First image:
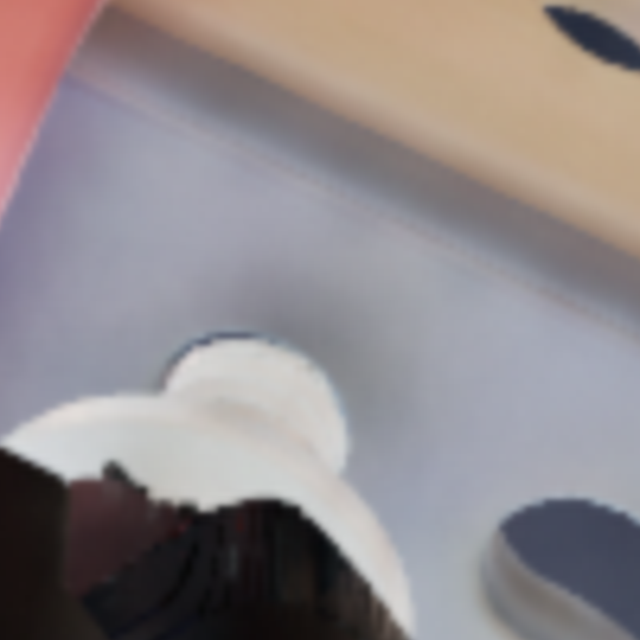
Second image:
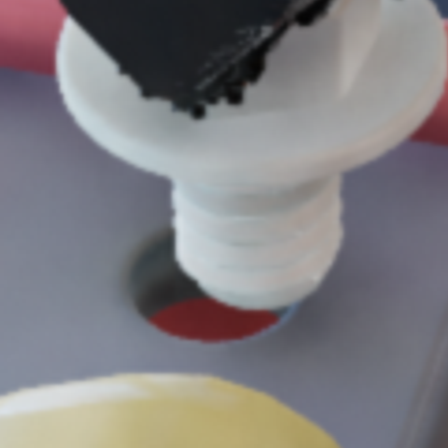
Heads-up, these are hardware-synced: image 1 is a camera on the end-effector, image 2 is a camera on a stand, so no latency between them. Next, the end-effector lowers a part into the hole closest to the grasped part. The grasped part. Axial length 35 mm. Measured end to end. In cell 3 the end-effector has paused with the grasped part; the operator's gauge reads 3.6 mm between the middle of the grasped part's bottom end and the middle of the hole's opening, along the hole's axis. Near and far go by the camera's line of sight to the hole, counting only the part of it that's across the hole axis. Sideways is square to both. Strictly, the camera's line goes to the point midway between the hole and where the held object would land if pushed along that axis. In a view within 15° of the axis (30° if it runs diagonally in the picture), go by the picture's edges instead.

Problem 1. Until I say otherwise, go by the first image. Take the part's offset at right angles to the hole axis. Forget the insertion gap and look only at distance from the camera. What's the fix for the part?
Move it away from the camera.
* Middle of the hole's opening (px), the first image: [245, 417]
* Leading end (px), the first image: [257, 402]
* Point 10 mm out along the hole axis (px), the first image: [214, 491]
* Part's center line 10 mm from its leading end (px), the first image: [223, 478]
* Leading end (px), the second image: [260, 262]
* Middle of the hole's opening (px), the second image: [213, 281]
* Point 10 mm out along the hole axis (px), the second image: [210, 200]
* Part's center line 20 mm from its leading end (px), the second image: [253, 91]
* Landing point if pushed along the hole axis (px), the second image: [260, 291]
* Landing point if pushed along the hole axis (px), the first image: [267, 377]
